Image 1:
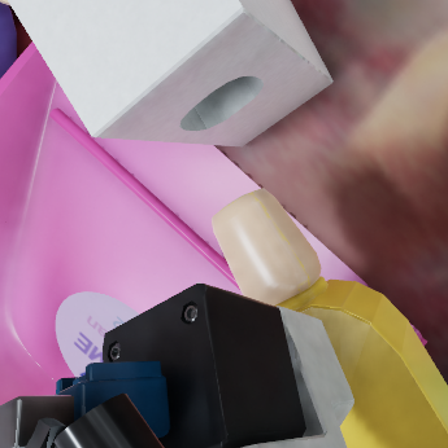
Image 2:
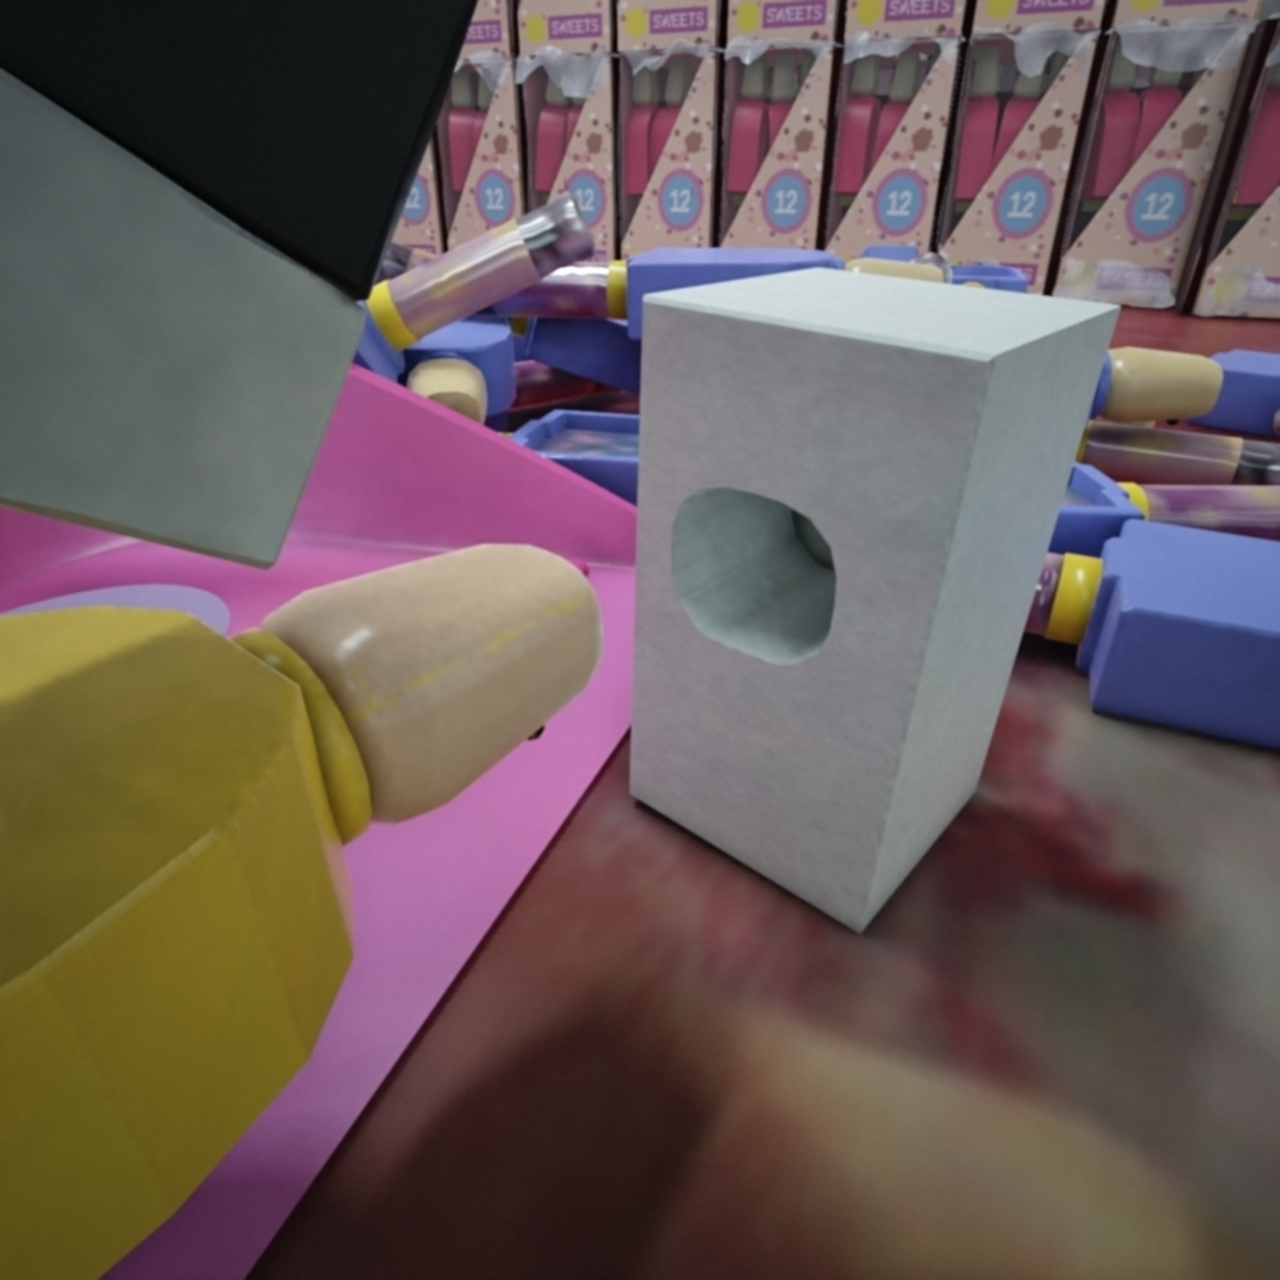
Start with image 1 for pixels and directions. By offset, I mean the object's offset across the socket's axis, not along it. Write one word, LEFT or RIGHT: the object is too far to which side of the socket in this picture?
LEFT
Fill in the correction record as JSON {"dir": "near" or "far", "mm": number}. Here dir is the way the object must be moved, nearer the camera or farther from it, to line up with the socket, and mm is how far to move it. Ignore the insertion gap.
{"dir": "near", "mm": 3.4}
